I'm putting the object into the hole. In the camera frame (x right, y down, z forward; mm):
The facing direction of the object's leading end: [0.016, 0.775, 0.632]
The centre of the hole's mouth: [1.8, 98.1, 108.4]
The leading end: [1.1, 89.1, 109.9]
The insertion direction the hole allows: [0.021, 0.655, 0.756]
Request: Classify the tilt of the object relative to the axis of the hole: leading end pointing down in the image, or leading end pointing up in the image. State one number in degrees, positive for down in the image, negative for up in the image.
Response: 10
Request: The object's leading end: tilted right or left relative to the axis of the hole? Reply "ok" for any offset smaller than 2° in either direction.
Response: ok
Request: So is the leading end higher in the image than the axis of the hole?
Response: yes
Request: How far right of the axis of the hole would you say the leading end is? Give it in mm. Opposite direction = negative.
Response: -1
